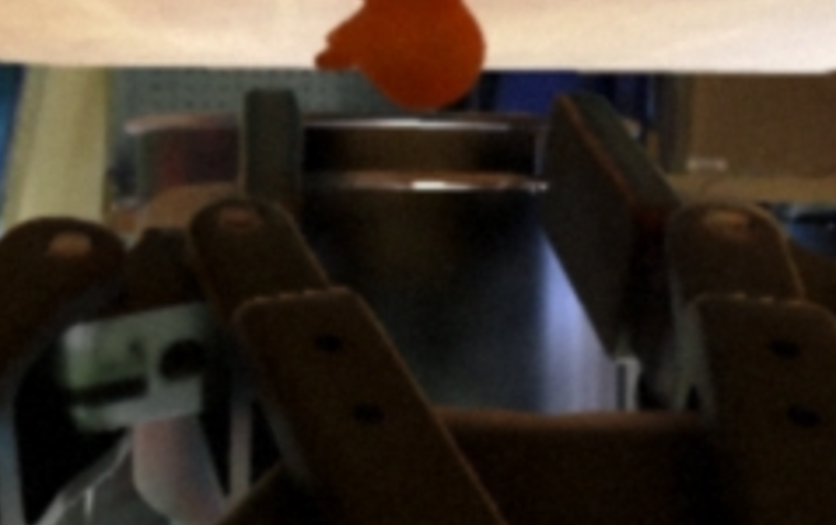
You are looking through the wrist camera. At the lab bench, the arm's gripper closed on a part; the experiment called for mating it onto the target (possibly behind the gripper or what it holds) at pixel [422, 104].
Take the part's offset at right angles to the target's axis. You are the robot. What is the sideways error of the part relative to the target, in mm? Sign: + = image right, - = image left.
-8.9 mm
